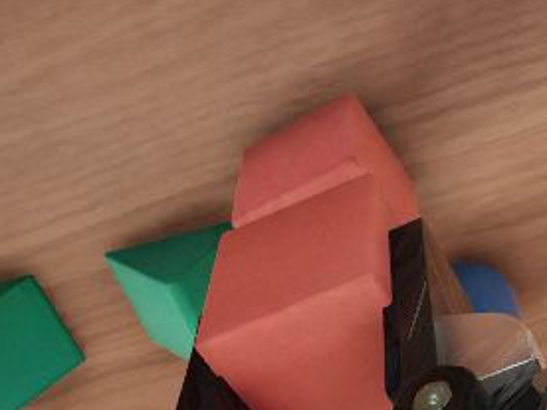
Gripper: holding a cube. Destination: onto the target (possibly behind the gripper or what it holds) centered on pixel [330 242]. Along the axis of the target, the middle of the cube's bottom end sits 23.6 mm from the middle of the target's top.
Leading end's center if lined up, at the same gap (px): [330, 317]
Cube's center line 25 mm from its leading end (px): [333, 362]
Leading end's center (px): [334, 265]
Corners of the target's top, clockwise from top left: [227, 223], [354, 156], [428, 261], [309, 319]
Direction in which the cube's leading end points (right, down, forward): [-0.09, -0.54, 0.84]
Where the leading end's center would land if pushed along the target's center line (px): [334, 193]
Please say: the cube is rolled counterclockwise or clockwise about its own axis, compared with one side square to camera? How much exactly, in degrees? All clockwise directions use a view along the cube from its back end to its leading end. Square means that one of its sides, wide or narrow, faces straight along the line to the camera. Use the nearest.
Counterclockwise, 27°
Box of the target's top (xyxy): [227, 156, 428, 319]
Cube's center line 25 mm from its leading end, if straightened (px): [335, 363]
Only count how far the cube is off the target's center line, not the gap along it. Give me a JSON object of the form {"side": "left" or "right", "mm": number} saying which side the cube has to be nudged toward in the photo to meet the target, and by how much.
{"side": "left", "mm": 0.7}
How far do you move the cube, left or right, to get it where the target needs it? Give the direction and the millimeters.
0.7 mm left
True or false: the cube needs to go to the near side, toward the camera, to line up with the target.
False
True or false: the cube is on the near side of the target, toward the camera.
True
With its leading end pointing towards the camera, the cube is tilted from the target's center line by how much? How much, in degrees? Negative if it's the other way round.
-1
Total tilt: 1°
